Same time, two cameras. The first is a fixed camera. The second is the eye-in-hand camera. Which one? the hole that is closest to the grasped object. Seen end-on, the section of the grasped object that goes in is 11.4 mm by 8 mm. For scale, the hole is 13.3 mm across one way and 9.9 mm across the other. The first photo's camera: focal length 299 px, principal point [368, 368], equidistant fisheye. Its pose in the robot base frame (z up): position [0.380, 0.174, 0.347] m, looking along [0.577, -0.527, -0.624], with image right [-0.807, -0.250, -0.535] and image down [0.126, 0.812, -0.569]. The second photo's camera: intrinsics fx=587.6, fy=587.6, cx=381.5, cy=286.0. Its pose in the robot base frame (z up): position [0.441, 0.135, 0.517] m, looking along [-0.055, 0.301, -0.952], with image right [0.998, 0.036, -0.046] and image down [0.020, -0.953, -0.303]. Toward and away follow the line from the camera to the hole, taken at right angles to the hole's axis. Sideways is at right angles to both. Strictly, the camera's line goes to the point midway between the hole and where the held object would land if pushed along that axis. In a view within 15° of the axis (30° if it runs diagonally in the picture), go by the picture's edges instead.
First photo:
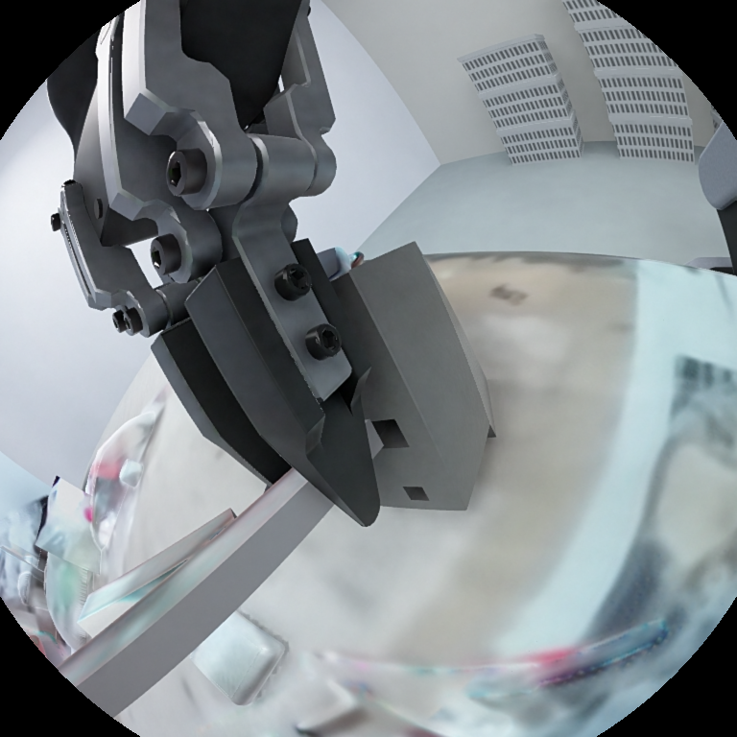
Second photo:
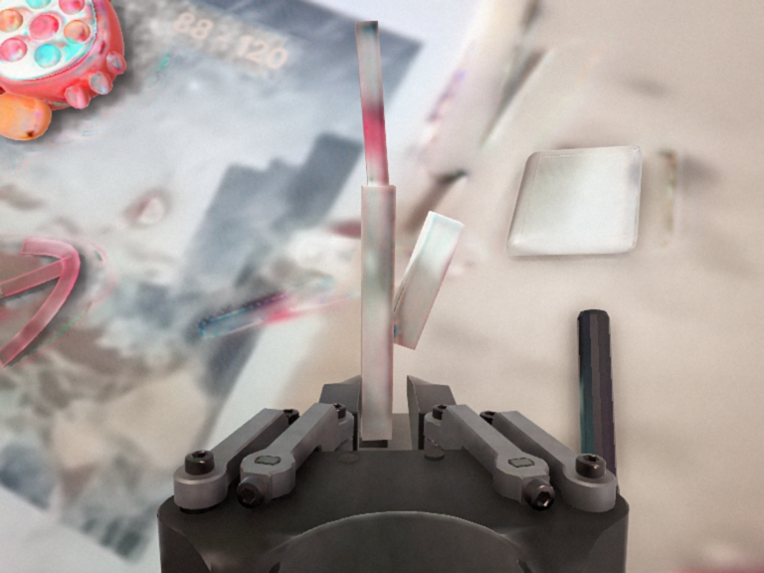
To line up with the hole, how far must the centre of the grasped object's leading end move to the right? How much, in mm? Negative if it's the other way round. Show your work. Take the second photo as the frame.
Leading end at [376, 434], hole at [370, 442]
Gap along the axis ≈ 4.8 mm
Pushed straight in, it lands at [376, 447]
Its miss has a component of 5.4 px to the right
Scale that way ≈ 2.64 px/mm
Offset = 5.4 / 2.64 = 2.0 mm
Answer: -2.0
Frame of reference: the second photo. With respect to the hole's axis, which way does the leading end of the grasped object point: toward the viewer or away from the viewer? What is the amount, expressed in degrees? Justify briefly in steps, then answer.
If it were straight, the grasped object would be seen about 69° from end-on
It's seen about 61° from end-on
Its tail end leans 69 - 61 = 8° toward the viewer, so its leading end points away from the viewer
Answer: away, 8°
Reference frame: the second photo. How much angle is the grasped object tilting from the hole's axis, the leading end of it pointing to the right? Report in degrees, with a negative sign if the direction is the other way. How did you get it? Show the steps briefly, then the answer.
Leading end at [376, 434]
50 mm back along its center line: [374, 306]
If it were straight, that would be at [377, 302]
The difference has a component of 3.3 px to the left
At about 2.79 px/mm, that's 3.3 / 2.79 = 1.2 mm
Its tail end leans asin(1.2 / 50) = 1° that way, so its leading end points to the right
Answer: +1
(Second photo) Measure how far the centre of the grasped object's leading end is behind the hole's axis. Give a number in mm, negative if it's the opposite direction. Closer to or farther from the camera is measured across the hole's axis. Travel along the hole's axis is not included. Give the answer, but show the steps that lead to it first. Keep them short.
The second photo: leading end at [376, 434], hole at [370, 442]
The first photo: leading end at [360, 434], hole at [382, 435]
Let g be the gap along the axis, d the offset away from the second photo's camera, and s the offset to the right in the second photo
s ≈ 2.1 mm
In the second photo it looks 2.8 mm out along the axis: 0.93 g + 0.37 d = 2.8
In the first photo it looks -4.7 mm across the axis (right is positive): 0.76 d - 0.65 s = -4.7
Solving: g = 4.8 mm, d = -4.4 mm
Answer: -4.4
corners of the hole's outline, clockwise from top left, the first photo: [355, 423], [394, 418], [409, 447], [371, 449]
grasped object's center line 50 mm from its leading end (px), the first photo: [214, 583]
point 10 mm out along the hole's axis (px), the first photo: [365, 461]
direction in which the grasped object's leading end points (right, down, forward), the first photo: [0.48, -0.39, 0.79]
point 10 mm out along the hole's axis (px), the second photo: [370, 417]
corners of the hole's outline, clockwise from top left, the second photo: [353, 437], [387, 437], [388, 447], [352, 447]
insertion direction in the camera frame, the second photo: [-0.01, 0.99, 0.12]
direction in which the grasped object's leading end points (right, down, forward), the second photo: [0.01, 0.97, 0.25]
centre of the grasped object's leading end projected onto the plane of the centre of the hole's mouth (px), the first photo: [369, 423]
